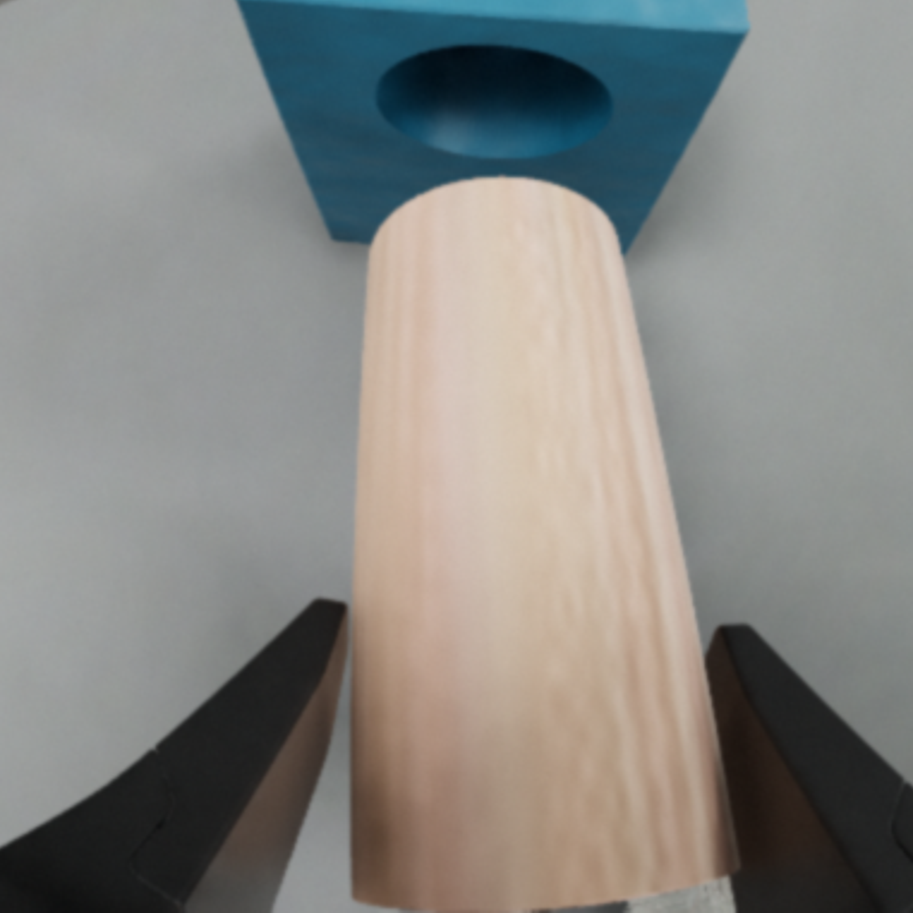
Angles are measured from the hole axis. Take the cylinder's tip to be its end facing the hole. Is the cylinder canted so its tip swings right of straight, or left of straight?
Left
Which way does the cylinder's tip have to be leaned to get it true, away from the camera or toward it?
Toward
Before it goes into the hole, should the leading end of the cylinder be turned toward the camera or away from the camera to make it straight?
toward
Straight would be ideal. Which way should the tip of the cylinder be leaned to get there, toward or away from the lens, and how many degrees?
Toward the lens, 22°
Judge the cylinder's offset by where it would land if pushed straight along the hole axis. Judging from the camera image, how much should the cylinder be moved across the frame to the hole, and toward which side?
1.9 mm toward the left
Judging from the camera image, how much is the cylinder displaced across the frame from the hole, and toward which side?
1.9 mm toward the right
